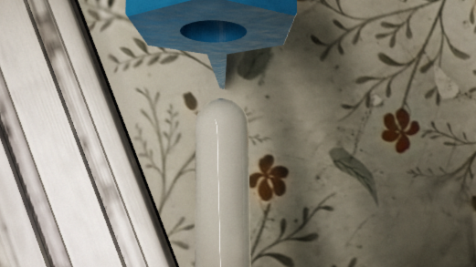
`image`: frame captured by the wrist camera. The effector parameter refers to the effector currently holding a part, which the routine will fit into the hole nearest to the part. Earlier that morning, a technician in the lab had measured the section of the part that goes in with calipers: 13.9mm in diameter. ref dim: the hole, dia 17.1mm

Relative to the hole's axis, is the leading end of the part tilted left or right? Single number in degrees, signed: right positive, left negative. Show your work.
Leading end at (221, 98)
30 mm back along its center line: (222, 216)
If it were straight, that would be at (221, 220)
The difference has a component of 1.0 px right
At about 4.03 px/mm, that's 1.0 / 4.03 = 0.2 mm
Its back end leans asin(0.2 / 30) = 0° that way
Answer: 0
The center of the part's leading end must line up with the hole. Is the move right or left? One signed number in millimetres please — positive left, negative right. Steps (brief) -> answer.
Leading end at (221, 98), hole at (213, 32)
Gap along the axis ≈ 17.5 mm
Pushed straight in, it lands at (221, 30)
Its miss has a component of 8.1 px right
Scale that way ≈ 3.92 px/mm
Offset = 8.1 / 3.92 = 2.1 mm
Answer: 2.1
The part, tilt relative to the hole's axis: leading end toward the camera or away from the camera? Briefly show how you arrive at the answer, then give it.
Leading end at (221, 98)
30 mm back along its center line: (222, 216)
If it were straight, that would be at (221, 220)
The difference has a component of 2.2 px away from the camera
At about 0.54 px/mm, that's 2.2 / 0.54 = 4.1 mm
Its back end leans asin(4.1 / 30) = 8° that way, so its leading end points toward the camera
Answer: toward
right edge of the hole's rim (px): (246, 32)
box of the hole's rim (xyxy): [180, 20, 246, 42]
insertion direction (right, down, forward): [0.00, -1.00, 0.08]
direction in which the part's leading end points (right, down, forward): [-0.01, -1.00, -0.05]
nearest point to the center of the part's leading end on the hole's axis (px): (213, 99)
